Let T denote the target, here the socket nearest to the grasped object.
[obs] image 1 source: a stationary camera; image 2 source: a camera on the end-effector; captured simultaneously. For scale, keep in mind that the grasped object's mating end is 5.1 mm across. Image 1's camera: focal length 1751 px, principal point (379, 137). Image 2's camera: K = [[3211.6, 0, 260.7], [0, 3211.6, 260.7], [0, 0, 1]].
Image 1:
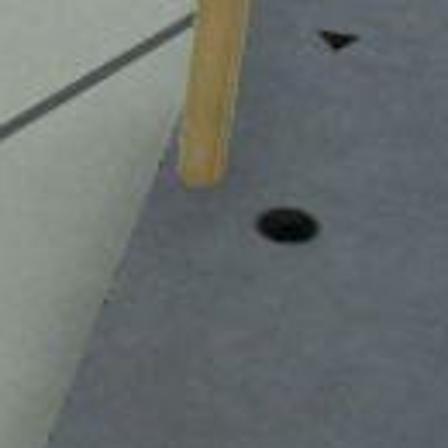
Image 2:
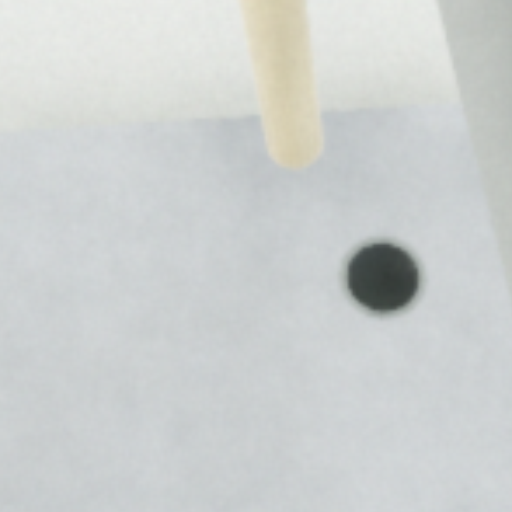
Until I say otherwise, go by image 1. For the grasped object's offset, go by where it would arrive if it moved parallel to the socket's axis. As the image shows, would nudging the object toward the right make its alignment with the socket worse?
No
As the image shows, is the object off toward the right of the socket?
No
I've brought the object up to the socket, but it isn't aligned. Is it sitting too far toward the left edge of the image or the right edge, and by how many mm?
The left edge, 10.1 mm
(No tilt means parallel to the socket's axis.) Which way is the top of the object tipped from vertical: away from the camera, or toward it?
toward
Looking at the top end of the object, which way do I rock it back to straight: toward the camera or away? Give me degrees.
Away from the camera, 9°
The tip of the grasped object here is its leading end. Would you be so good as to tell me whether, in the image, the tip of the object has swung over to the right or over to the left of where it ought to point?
It has swung 3° over to the left.
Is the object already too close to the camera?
Yes
